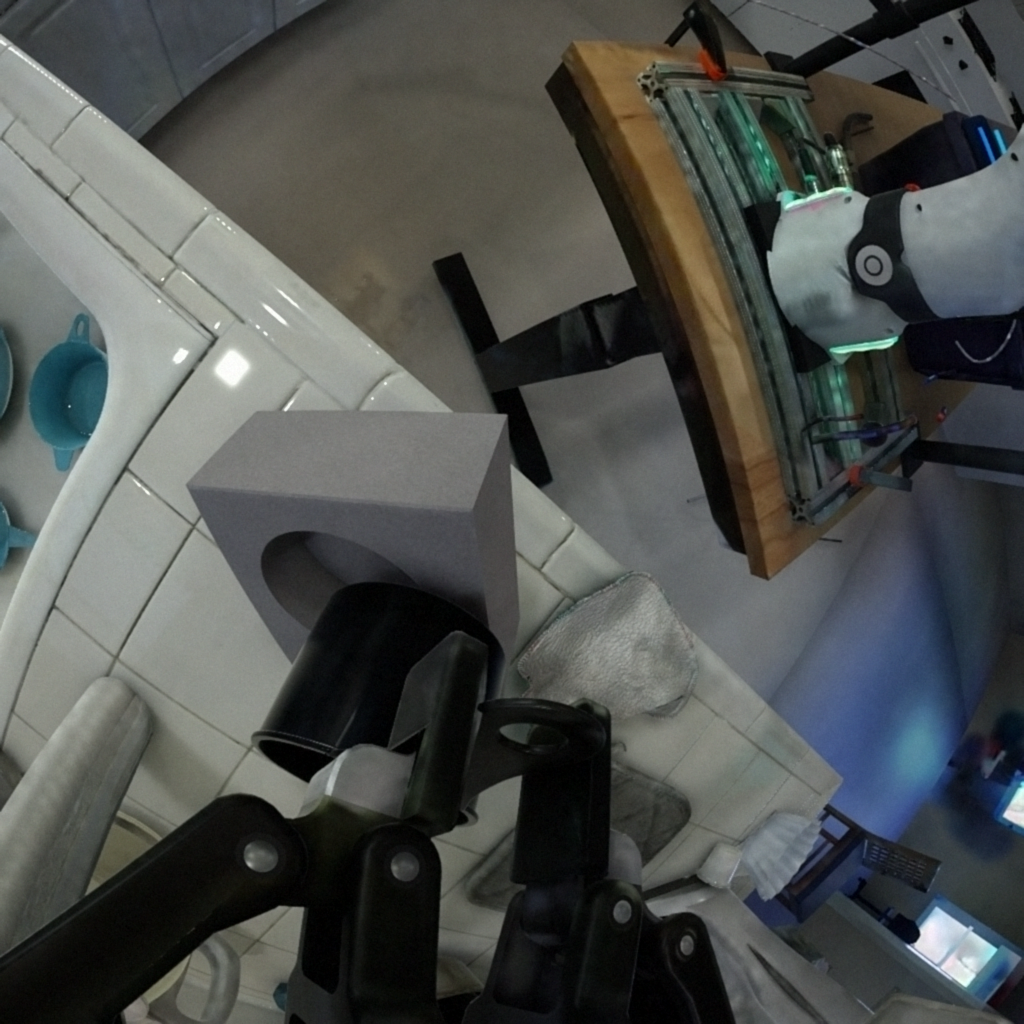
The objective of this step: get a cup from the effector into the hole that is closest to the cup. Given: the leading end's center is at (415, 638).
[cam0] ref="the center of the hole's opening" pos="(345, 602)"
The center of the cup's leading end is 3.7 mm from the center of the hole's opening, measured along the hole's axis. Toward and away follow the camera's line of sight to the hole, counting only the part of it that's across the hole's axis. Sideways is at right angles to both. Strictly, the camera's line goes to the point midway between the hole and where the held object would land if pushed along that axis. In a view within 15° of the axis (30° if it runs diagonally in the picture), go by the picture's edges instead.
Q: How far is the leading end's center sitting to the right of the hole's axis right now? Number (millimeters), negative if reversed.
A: 29.6
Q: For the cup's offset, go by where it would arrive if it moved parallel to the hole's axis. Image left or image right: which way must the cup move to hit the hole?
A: Image left
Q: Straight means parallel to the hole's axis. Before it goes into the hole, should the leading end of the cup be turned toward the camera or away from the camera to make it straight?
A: away
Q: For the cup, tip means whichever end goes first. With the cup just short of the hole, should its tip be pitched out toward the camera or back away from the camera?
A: Back away from the camera
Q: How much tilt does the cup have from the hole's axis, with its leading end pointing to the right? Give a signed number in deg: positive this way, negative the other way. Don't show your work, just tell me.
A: 0
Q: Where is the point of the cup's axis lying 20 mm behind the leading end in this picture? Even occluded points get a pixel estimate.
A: (398, 683)
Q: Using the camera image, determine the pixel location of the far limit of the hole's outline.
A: (333, 643)
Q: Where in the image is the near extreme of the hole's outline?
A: (362, 545)
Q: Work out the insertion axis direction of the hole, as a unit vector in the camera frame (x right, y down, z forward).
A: [0.18, -0.65, 0.74]
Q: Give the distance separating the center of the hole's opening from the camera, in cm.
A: 19.5 cm
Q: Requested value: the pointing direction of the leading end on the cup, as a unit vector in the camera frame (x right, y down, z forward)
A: [0.20, -0.67, 0.71]
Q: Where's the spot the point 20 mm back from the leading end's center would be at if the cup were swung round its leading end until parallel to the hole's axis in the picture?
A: (399, 683)
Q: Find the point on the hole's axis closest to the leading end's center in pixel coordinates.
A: (341, 610)
